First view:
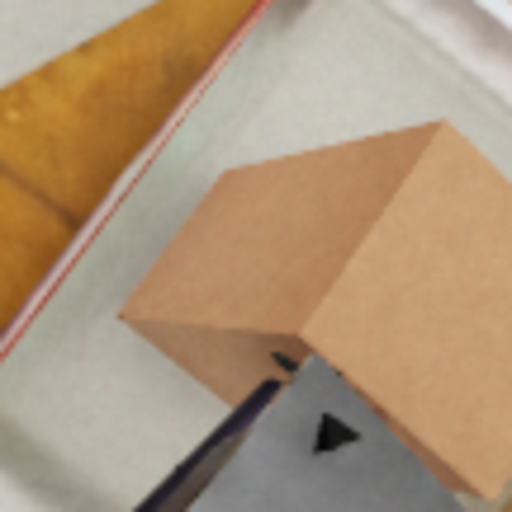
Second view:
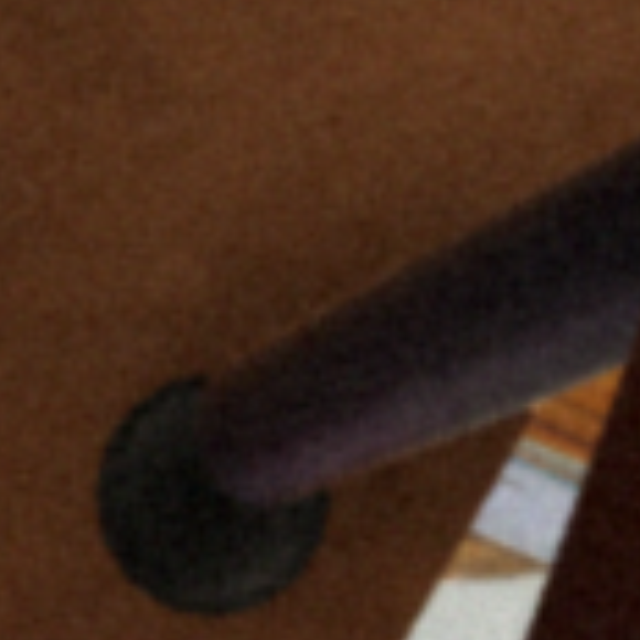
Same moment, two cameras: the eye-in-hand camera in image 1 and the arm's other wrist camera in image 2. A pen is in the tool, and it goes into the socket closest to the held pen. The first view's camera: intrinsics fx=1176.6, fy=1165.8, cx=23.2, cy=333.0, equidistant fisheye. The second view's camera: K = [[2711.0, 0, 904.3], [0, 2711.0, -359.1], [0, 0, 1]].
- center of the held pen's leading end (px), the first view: (284, 388)
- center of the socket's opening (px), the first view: (298, 372)
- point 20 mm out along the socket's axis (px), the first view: (222, 479)
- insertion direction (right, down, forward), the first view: [0.60, -0.80, 0.09]
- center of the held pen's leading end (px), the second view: (252, 433)
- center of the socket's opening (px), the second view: (215, 492)
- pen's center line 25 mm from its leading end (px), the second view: (559, 286)
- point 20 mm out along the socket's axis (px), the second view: (376, 371)
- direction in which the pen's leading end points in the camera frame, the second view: [-0.62, 0.41, 0.67]
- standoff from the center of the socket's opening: 3 mm
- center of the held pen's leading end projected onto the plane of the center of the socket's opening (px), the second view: (230, 450)
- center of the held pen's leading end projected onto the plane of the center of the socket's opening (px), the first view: (295, 373)
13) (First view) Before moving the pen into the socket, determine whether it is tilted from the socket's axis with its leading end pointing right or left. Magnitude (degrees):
right, 8°
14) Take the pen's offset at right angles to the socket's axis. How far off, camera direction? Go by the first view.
2 mm too far from the camera.
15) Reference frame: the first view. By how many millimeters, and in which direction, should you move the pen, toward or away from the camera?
2 mm toward the camera
